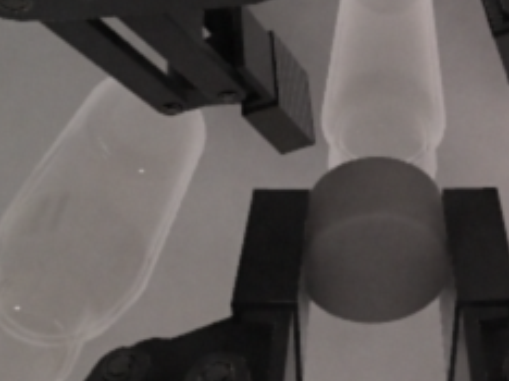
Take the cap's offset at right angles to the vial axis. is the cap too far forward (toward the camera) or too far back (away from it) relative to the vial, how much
too far back, 4.7 mm

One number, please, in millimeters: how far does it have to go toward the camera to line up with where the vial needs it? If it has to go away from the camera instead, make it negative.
+4.7 mm

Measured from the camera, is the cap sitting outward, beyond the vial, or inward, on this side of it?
Outward

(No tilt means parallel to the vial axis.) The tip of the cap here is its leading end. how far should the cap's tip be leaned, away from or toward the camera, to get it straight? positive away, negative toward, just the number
+3.5°

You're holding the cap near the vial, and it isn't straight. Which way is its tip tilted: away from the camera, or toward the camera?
toward

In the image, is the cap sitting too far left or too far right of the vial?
Left
